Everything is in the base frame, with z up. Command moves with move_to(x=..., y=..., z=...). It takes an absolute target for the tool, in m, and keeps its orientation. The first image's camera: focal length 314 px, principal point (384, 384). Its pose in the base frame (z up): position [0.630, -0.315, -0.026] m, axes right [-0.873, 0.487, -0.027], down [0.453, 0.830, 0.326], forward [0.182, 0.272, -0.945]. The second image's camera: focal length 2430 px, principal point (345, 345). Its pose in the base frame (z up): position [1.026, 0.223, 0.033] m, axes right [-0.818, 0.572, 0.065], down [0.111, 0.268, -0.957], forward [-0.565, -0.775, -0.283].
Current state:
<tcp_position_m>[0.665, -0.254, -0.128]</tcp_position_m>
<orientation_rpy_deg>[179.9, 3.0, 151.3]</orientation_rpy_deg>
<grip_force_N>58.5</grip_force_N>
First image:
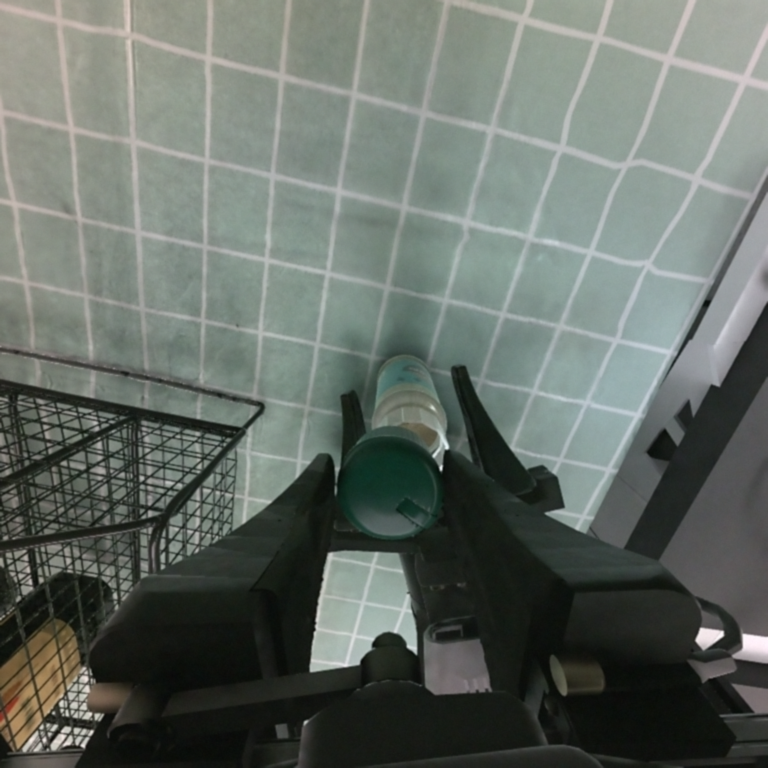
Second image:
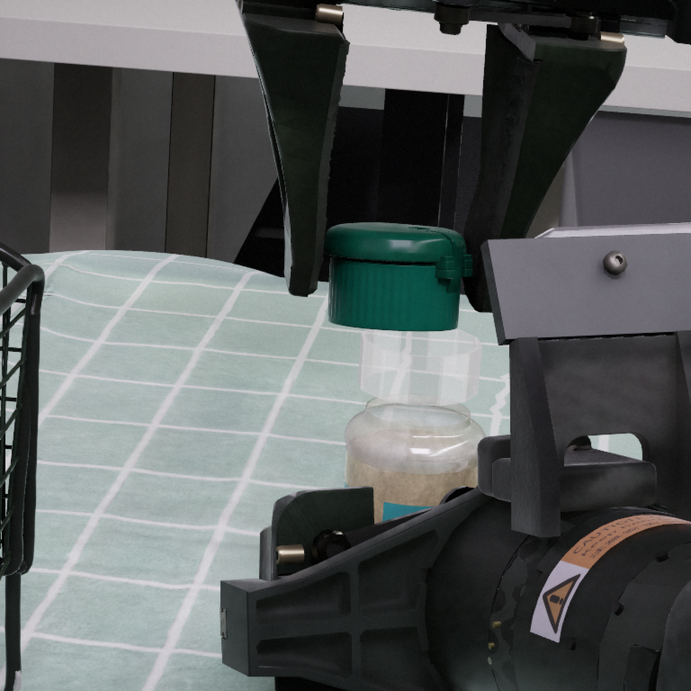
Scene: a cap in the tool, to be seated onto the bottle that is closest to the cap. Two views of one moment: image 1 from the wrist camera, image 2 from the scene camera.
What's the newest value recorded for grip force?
58.5 N
